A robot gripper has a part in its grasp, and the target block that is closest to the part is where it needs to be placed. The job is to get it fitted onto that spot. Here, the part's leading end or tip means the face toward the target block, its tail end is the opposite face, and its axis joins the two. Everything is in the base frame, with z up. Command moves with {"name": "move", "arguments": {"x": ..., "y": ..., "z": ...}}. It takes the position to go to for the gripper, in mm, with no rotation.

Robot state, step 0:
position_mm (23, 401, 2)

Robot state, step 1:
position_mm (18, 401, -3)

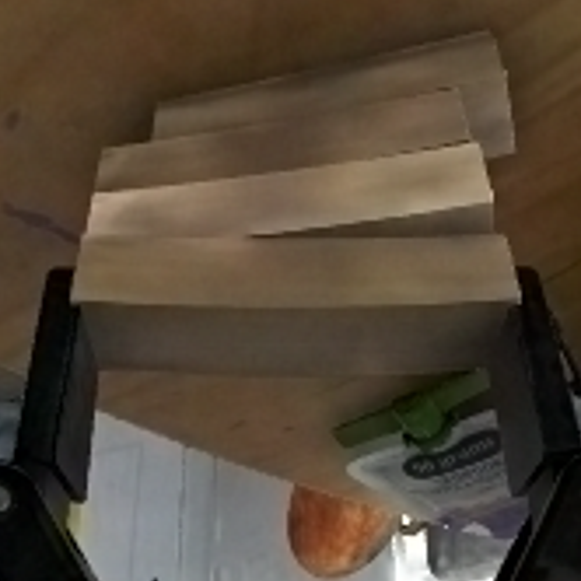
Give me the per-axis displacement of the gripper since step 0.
(-5, 0, -5)
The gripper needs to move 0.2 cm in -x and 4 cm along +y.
{"name": "move", "arguments": {"x": 16, "y": 441, "z": -3}}
